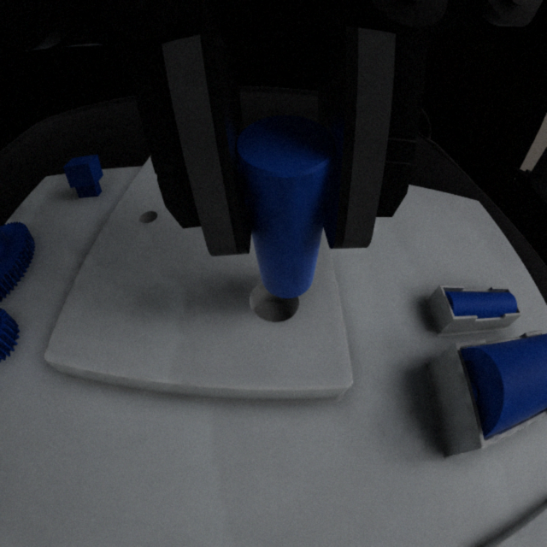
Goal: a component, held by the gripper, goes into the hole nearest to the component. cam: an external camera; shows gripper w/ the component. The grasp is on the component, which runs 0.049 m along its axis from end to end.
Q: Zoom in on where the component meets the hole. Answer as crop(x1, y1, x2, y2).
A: crop(120, 100, 430, 410)
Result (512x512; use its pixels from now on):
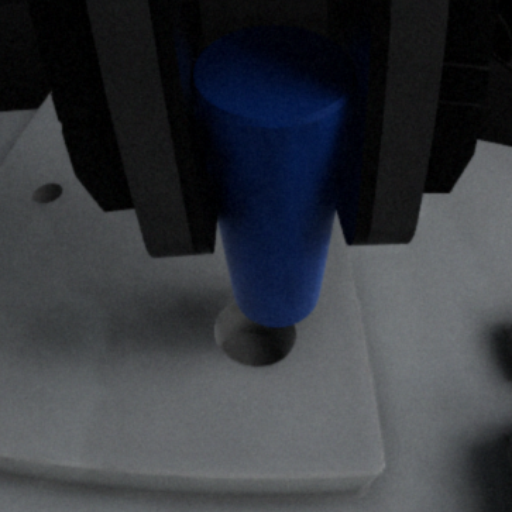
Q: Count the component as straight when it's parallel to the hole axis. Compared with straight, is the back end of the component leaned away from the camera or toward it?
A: Toward the camera
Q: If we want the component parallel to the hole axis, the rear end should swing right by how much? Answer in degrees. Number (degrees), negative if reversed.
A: 5
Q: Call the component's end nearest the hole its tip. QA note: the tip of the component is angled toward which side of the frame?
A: Right
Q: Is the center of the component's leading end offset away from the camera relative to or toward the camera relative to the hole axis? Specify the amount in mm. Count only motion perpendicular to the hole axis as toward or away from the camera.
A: Away, 0.6 mm
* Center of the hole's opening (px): x=255, y=330
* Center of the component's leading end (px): x=276, y=287
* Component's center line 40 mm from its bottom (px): x=274, y=132
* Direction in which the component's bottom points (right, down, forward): [0.05, 0.43, 0.90]
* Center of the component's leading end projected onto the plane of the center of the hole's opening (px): x=268, y=330
